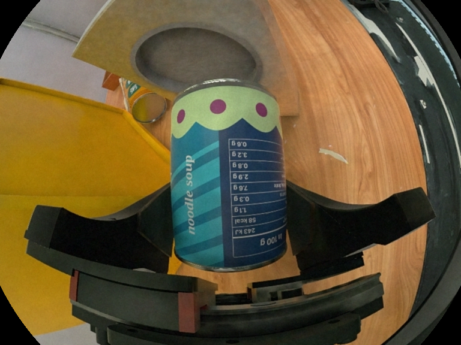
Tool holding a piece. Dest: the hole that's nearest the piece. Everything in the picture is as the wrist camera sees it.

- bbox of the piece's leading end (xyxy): [173, 77, 277, 123]
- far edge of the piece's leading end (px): (219, 123)
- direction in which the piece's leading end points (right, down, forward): [-0.04, -1.00, 0.07]
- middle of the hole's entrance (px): (194, 70)

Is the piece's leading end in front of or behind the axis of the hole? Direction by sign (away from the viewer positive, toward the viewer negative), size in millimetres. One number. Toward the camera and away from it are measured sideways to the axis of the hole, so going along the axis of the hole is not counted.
19.9

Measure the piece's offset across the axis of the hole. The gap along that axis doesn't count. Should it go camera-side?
Yes.
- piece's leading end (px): (225, 106)
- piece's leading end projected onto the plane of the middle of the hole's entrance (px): (227, 86)

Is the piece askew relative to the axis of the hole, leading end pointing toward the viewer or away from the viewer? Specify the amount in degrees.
away, 4.1 degrees

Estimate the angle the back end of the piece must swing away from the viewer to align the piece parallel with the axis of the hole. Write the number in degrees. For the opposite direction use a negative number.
4.1

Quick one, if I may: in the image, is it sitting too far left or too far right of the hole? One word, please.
right

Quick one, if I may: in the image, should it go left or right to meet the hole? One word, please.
left

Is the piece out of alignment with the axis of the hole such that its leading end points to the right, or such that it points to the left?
left

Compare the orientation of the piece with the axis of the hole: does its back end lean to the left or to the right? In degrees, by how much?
right, 6.9 degrees
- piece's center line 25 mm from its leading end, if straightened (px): (221, 136)
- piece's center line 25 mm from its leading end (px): (226, 135)

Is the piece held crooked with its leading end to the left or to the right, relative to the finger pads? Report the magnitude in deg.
right, 1.4 degrees
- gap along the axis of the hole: 18.8 mm
